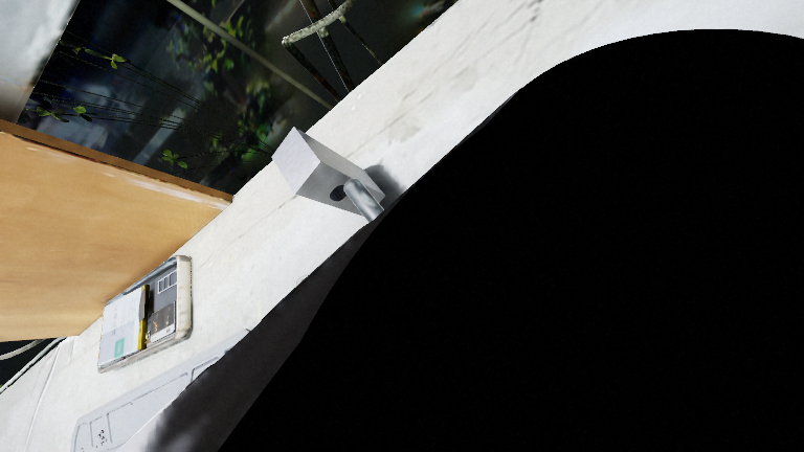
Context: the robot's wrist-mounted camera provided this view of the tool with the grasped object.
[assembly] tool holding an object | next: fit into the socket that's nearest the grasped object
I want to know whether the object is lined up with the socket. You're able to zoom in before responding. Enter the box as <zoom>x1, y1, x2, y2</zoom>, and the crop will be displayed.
<zoom>290, 120, 400, 230</zoom>
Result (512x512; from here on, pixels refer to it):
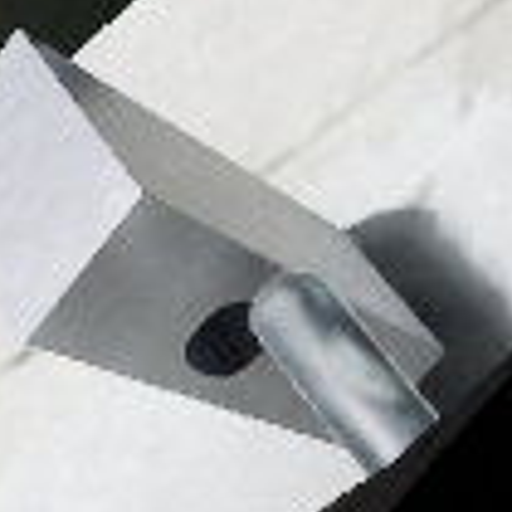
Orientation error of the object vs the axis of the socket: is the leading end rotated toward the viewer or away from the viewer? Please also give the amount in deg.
14° toward
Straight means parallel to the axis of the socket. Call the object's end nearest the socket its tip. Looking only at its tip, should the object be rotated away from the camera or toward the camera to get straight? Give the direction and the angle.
Away from the camera, 14°
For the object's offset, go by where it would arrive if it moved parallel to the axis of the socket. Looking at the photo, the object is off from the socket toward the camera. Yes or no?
Yes
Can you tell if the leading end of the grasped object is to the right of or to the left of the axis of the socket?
right
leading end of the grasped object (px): (278, 291)
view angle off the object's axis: 63°
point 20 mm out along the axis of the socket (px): (324, 466)
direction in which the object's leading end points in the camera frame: [-0.62, -0.76, 0.20]
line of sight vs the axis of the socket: 50°
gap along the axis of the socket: 5.3 mm
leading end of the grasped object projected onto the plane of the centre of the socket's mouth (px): (253, 258)
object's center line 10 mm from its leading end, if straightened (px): (329, 354)
